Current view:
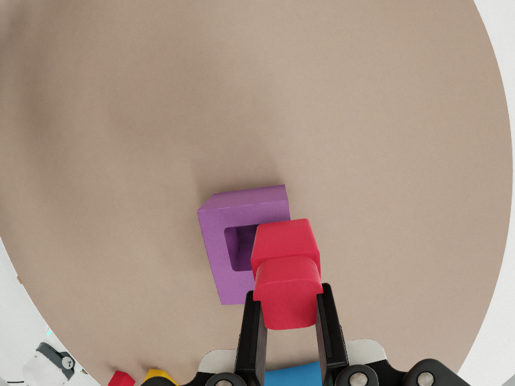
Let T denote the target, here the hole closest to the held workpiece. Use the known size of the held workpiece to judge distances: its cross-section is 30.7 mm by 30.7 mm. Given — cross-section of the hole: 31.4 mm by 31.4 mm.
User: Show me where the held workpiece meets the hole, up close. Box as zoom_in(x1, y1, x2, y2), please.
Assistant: zoom_in(210, 150, 400, 340)
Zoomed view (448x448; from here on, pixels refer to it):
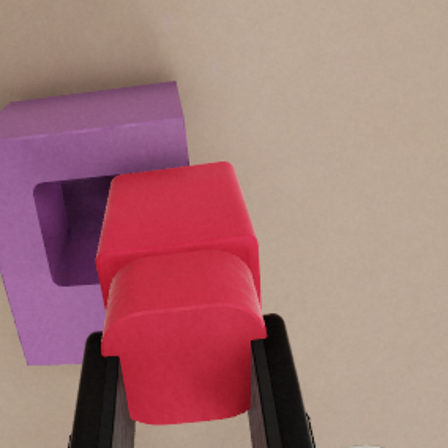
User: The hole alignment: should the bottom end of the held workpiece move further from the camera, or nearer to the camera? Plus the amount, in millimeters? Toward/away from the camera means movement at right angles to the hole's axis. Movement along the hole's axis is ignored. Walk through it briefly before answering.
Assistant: Leading end at (178, 223), hole at (100, 232)
Gap along the axis ≈ 1.7 mm
Pushed straight in, it lands at (178, 220)
Its miss has a component of 15.9 px nearer to the camera
Scale that way ≈ 3.45 px/mm
Offset = 15.9 / 3.45 = 4.6 mm
So: 4.6 mm further
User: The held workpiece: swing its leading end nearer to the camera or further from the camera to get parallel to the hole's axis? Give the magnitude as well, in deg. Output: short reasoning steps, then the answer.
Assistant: Leading end at (178, 223)
50 mm back along its center line: (185, 351)
If it were straight, that would be at (190, 352)
The difference has a component of 1.0 px nearer to the camera
At about 4.37 px/mm, that's 1.0 / 4.37 = 0.2 mm
Its tail end leans asin(0.2 / 50) = 0° that way
So: 0°
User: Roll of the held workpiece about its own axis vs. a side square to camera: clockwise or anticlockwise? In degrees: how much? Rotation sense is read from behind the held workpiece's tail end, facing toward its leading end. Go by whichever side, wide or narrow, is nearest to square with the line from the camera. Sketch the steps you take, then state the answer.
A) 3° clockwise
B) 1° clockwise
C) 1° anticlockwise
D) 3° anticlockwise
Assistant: Across its leading end, its midline runs from (118, 230) to (238, 215)
Square to the camera, that would run from (118, 227) to (239, 218)
So it's rolled about 3° anticlockwise
So: D
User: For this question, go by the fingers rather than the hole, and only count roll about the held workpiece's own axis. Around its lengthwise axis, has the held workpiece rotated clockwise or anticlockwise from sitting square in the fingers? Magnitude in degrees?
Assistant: 2° anticlockwise
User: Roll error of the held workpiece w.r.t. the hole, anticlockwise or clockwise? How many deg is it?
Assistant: 1° anticlockwise
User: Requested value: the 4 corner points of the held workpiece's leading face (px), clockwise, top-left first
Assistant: (109, 175), (233, 158), (242, 267), (127, 280)
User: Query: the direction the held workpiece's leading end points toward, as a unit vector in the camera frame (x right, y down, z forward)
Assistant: [0.08, -0.23, 0.97]
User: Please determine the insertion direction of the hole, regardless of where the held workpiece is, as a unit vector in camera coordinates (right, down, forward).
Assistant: [0.07, -0.24, 0.97]
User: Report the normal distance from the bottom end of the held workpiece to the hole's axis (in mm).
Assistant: 20.3
